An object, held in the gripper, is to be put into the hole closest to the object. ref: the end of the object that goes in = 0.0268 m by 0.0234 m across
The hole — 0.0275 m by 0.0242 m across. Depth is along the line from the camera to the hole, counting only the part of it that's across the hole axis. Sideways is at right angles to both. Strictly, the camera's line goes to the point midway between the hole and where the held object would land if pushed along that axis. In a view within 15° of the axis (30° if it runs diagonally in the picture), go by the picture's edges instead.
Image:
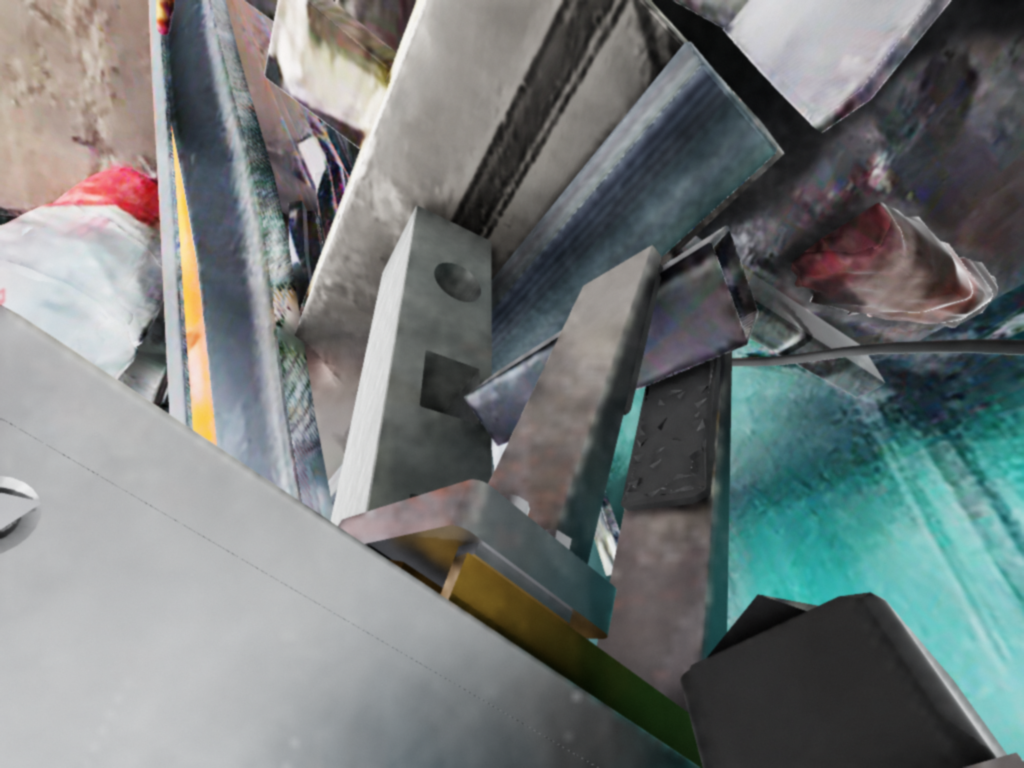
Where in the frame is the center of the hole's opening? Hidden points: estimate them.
(451, 386)
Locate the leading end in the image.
(498, 406)
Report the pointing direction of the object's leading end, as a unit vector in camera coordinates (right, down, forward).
[-0.69, 0.38, 0.62]
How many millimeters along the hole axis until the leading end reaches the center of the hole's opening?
11.2 mm
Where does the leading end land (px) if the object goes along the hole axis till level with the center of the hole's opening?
(484, 421)
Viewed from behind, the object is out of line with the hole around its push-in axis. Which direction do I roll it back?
Counterclockwise
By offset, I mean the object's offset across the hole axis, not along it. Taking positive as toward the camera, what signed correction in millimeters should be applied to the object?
-2.6 mm
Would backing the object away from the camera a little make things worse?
No
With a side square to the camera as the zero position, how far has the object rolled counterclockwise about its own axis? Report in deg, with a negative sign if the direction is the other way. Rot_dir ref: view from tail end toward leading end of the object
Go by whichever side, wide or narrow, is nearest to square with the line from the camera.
9
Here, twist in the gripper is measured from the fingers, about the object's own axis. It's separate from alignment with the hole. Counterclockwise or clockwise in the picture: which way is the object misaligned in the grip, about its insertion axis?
clockwise
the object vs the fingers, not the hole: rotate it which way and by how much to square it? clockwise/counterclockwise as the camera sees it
counterclockwise, 21°
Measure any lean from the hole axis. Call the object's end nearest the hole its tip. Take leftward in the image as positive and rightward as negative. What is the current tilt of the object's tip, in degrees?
14°
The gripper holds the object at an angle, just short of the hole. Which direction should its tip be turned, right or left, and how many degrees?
Right, 14 degrees
